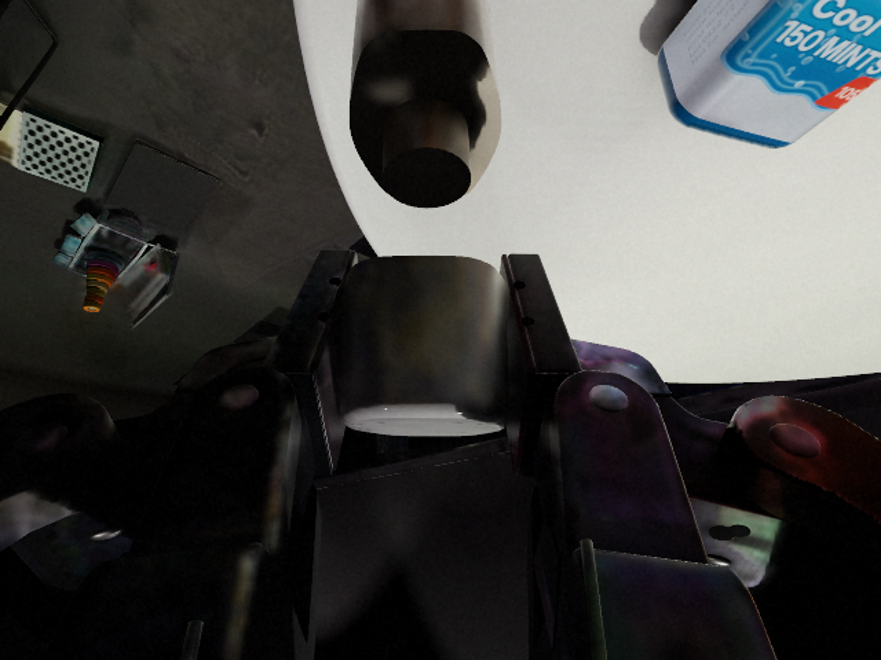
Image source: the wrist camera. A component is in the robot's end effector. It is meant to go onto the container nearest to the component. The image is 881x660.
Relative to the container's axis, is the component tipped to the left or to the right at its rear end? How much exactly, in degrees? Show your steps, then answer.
Leading end at [427, 305]
20 mm back along its center line: [427, 410]
If it were straight, that would be at [428, 408]
The difference has a component of 2.0 px to the left
At about 5.63 px/mm, that's 2.0 / 5.63 = 0.4 mm
Its rear end leans asin(0.4 / 20) = 1° that way, so its leading end points to the right
Final answer: 1 degree left
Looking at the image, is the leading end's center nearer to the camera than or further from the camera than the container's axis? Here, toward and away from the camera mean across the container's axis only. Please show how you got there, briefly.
Leading end at [427, 305], container at [427, 180]
Gap along the axis ≈ 25.7 mm
Pushed straight on, it lands at [426, 196]
Its miss has a component of 15.9 px further from the camera
Scale that way ≈ 3.18 px/mm
Offset = 15.9 / 3.18 = 5.0 mm
Final answer: further
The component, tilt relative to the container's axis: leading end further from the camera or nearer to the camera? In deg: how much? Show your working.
If it were straight, the component would be seen about 64° from end-on
It's seen about 71° from end-on
Its rear end leans 71 - 64 = 7° further from the camera, so its leading end points nearer to the camera
Final answer: 7 degrees nearer
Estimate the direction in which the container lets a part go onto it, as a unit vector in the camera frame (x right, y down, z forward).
[-0.02, -0.92, 0.38]
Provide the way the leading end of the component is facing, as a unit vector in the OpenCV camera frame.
[0.00, -0.96, 0.28]
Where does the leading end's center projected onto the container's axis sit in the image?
[429, 293]
